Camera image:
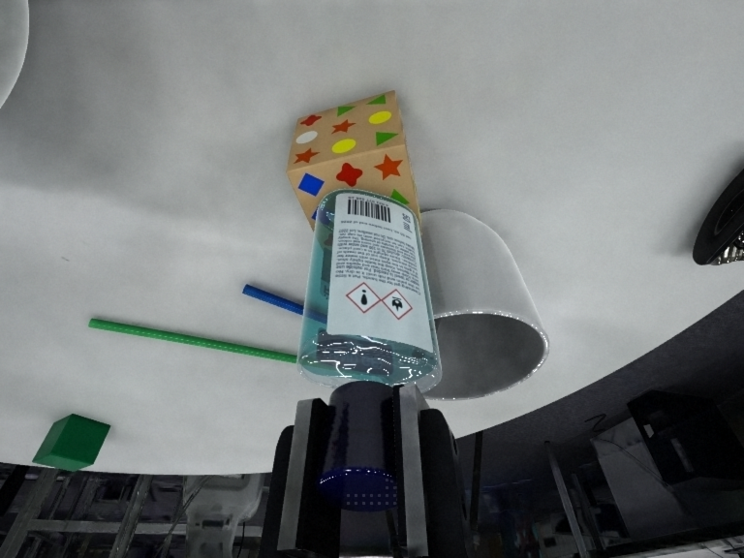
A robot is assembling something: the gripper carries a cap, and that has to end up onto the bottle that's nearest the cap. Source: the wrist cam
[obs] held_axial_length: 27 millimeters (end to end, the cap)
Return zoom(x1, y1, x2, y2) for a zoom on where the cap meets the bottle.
zoom(250, 310, 470, 530)
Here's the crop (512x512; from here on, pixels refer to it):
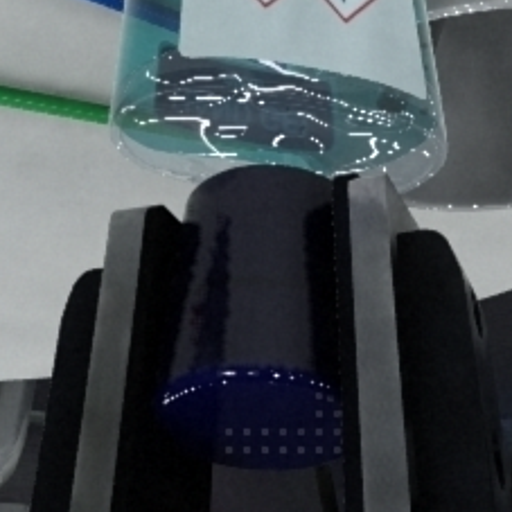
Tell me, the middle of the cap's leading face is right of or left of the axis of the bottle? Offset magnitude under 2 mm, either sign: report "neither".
neither
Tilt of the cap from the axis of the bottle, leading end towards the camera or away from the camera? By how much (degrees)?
Away, 10°
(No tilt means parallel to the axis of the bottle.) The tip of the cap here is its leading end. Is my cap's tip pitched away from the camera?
Yes.
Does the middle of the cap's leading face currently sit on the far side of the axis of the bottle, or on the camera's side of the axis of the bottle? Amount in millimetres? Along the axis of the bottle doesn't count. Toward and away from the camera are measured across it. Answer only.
Camera's side, 0.5 mm
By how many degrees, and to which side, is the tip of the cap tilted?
4° to the right
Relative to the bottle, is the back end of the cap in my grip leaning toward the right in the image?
No
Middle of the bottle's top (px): (283, 177)
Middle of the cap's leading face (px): (272, 217)
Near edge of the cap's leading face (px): (272, 162)
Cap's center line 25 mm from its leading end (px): (260, 413)
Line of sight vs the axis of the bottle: 63°
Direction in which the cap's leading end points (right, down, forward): [0.05, -0.61, 0.79]
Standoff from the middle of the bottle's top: 6.0 mm
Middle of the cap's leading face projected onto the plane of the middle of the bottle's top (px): (272, 176)
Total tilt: 10°
